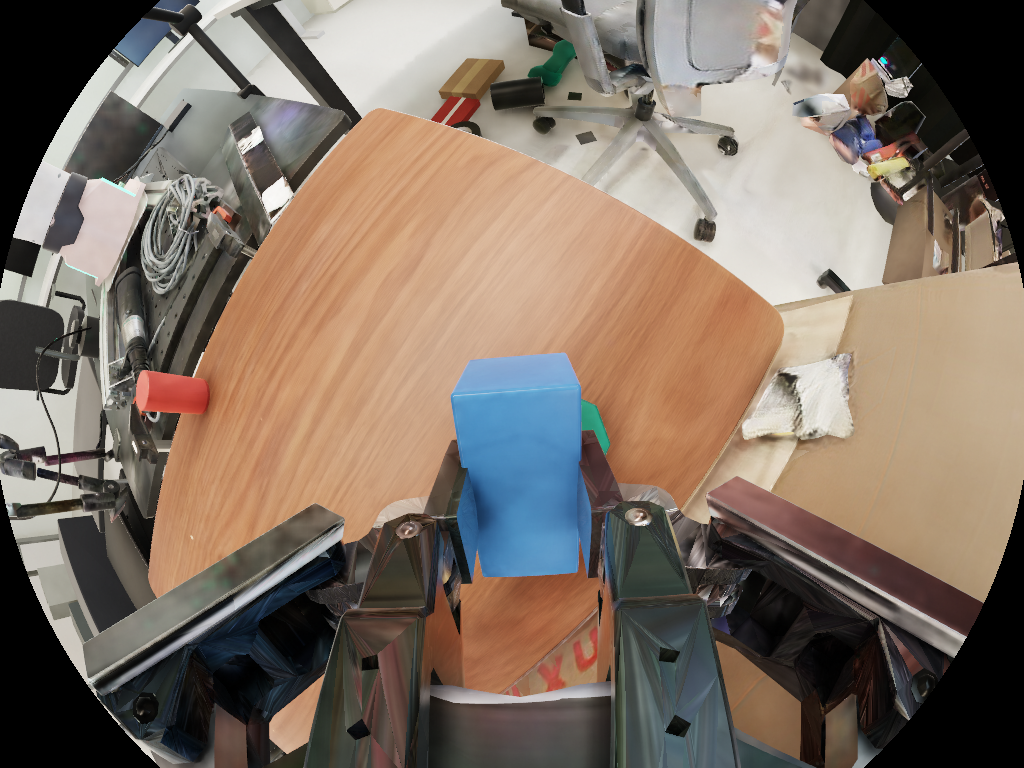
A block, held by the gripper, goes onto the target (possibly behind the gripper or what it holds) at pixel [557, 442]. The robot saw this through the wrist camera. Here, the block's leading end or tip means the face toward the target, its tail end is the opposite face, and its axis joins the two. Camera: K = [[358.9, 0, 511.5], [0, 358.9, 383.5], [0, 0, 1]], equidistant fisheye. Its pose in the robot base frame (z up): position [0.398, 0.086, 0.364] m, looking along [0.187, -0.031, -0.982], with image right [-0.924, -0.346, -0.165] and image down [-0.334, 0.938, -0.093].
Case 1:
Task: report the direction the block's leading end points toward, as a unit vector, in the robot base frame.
[0.26, -0.34, -0.90]
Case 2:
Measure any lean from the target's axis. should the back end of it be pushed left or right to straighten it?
left
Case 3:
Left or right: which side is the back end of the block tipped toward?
Right
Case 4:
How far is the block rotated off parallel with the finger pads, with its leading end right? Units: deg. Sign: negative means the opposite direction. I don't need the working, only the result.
0
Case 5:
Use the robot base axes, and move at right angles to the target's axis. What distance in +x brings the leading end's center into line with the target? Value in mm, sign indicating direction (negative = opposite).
-9.3
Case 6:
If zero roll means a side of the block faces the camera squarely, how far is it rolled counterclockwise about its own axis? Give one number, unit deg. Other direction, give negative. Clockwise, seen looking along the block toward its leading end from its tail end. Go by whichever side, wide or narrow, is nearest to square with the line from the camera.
+3
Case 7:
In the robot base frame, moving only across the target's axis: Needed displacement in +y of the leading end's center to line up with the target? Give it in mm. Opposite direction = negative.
-3.2
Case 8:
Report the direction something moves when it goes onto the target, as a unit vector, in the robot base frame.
[0.00, 0.00, -1.00]
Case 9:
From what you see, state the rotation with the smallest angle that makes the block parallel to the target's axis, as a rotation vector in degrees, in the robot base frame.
[20, 15, 0]
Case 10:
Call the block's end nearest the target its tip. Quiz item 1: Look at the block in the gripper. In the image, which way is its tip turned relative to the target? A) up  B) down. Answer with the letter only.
A
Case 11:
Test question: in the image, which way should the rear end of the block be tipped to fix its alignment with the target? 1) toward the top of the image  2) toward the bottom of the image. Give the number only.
1
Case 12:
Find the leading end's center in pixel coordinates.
[524, 445]
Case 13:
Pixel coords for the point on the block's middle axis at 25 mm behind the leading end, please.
[524, 490]
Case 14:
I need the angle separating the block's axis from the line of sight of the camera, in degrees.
29°
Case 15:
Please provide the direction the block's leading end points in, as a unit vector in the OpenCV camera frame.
[0.03, -0.32, 0.95]
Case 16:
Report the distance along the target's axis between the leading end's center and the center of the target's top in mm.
Hard to tell from nearly end-on: about 16 to 30 mm. A look from the side would help.
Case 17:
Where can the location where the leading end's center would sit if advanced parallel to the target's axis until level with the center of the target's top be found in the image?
[531, 441]
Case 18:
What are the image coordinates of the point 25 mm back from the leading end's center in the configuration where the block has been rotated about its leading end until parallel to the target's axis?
[511, 452]
